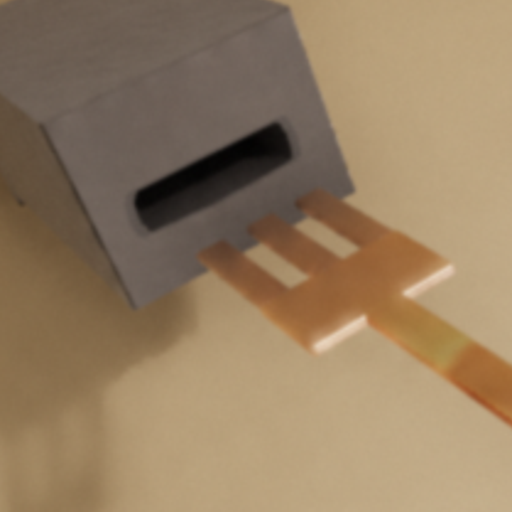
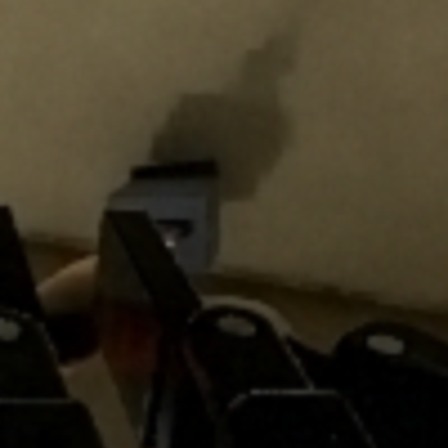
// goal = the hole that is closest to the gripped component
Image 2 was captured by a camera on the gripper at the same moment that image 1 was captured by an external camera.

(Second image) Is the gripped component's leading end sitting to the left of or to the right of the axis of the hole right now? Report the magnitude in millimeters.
Right, 1 mm
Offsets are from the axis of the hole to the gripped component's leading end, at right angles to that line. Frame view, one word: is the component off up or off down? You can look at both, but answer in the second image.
up
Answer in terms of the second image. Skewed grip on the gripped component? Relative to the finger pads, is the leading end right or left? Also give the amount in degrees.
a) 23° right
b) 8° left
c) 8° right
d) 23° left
a
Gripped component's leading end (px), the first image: (259, 222)
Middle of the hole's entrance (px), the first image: (215, 177)
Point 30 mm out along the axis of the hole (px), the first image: (336, 255)
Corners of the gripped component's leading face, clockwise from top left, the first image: (194, 252), (317, 185), (321, 195), (198, 261)
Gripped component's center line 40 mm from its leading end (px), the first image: (465, 355)
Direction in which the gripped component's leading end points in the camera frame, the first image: [-0.58, -0.36, 0.73]
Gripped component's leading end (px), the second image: (156, 231)
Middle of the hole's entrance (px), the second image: (158, 229)
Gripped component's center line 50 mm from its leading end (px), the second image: (128, 259)
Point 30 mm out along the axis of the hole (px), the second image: (145, 245)
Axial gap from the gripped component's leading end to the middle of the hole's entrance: 13 mm
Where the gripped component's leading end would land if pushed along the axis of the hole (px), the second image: (161, 225)
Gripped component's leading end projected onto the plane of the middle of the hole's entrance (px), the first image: (212, 191)
